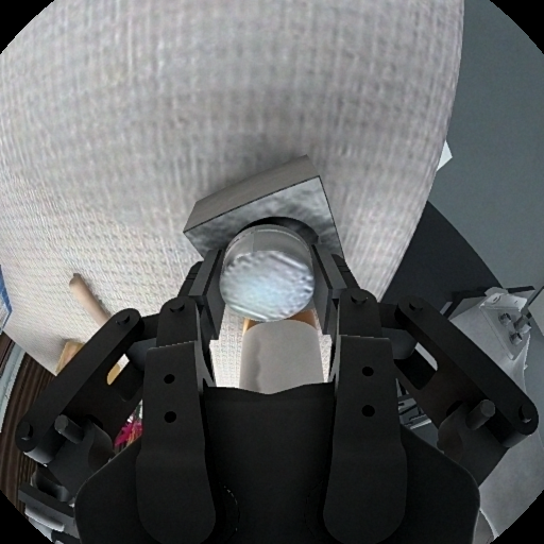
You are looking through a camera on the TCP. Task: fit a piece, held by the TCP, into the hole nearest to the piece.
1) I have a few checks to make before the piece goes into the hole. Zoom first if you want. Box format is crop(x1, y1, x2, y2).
crop(200, 170, 400, 370)
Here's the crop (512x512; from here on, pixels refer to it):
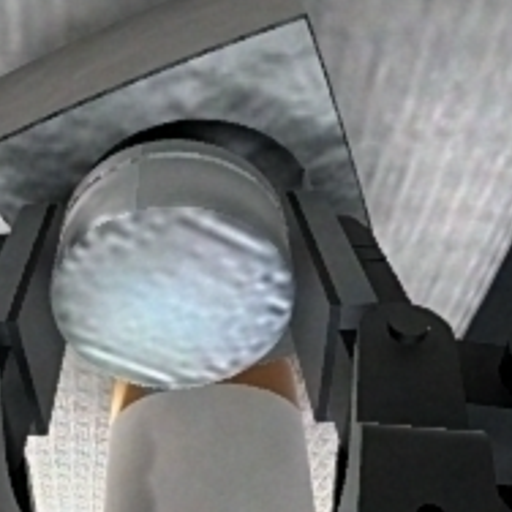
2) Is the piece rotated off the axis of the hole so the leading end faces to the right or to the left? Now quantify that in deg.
0°
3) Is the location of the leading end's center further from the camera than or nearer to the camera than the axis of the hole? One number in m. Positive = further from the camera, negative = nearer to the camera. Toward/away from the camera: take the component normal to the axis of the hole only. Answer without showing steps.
0.000
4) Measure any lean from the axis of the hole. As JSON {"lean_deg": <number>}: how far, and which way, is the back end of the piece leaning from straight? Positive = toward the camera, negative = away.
{"lean_deg": 7}
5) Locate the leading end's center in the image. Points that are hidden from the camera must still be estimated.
(174, 239)
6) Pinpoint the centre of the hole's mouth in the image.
(195, 222)
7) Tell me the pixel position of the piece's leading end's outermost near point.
(166, 138)
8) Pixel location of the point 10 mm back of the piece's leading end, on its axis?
(175, 274)
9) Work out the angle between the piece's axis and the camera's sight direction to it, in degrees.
35
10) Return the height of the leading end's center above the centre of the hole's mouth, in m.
0.005
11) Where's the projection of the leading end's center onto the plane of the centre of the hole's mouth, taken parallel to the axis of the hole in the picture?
(173, 222)
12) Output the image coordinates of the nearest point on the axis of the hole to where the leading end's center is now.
(197, 240)
